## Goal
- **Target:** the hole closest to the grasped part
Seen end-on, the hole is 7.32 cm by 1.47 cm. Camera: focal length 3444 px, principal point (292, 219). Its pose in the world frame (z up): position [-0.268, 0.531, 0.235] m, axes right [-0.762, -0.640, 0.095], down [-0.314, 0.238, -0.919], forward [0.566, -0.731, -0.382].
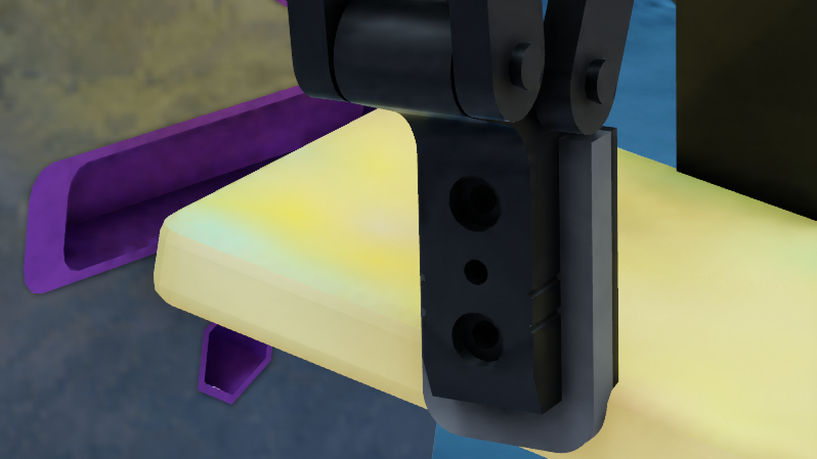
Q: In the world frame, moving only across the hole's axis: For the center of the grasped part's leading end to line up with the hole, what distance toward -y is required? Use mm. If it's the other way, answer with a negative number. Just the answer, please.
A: +0.6
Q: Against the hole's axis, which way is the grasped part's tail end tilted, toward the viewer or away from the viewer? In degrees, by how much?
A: Away, 9°
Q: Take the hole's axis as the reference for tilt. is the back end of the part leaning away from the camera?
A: yes
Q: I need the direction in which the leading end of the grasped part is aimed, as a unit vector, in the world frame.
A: [0.99, 0.15, 0.06]
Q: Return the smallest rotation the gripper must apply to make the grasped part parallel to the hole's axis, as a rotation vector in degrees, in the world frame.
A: [0, 3, -9]
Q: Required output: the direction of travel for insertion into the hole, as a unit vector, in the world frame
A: [1.00, 0.00, 0.00]
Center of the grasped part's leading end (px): (290, 179)
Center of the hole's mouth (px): (257, 158)
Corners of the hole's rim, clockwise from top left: (70, 167), (433, 51), (421, 150), (61, 276)
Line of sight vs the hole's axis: 55°
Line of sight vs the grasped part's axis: 65°
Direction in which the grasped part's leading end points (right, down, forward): [-0.84, -0.33, 0.42]
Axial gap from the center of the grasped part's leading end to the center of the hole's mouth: 6.3 mm
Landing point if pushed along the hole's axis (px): (253, 164)
